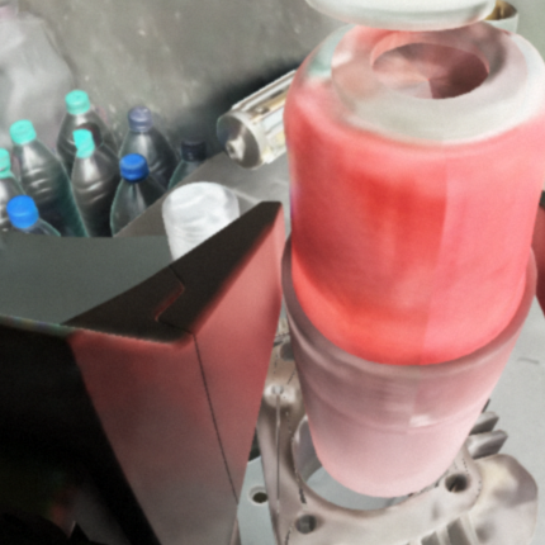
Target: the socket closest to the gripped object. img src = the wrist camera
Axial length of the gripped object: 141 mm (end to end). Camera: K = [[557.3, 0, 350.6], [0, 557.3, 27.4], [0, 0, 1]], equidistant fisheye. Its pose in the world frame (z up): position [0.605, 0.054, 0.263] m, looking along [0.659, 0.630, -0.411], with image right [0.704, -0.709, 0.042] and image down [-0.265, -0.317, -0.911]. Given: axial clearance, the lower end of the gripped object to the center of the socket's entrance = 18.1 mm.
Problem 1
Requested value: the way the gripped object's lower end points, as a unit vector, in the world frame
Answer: [0.10, 0.03, -0.99]
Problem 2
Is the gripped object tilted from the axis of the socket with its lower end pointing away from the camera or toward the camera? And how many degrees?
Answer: Away, 6 degrees
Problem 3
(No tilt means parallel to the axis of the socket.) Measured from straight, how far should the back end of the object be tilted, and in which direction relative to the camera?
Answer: 6°, away from the camera
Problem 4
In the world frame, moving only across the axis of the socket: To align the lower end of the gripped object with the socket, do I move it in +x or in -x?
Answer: -x
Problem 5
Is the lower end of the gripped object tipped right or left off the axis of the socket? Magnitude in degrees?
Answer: Right, 1 degree
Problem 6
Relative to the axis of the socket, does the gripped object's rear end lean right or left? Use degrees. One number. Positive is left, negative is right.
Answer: 1
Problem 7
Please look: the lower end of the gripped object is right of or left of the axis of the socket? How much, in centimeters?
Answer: Right, 0.6 cm
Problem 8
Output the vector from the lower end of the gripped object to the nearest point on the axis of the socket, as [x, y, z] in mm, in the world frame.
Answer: [-2.9, 4.9, 0.0]
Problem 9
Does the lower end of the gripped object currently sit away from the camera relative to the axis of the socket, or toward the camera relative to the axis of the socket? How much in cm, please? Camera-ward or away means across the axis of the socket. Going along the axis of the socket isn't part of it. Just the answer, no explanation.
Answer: 0.0 cm
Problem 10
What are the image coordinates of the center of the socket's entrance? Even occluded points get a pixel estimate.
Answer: [365, 447]
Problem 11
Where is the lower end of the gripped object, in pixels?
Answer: [386, 430]
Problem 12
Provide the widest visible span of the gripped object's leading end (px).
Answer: 147 px
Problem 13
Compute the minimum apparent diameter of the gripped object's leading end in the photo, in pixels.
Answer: 127 px
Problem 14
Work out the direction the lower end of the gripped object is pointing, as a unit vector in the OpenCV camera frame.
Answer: [0.00, 0.87, 0.50]
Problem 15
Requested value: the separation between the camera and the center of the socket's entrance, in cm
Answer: 20.6 cm
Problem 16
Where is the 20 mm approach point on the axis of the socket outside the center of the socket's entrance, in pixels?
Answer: [369, 424]
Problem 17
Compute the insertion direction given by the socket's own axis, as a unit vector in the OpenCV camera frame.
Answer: [-0.04, 0.91, 0.41]
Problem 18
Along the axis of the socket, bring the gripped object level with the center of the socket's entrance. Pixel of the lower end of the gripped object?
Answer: [381, 451]
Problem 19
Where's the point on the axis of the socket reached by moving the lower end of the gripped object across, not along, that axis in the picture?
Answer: [368, 427]
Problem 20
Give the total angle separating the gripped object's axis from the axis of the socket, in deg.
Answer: 6 degrees
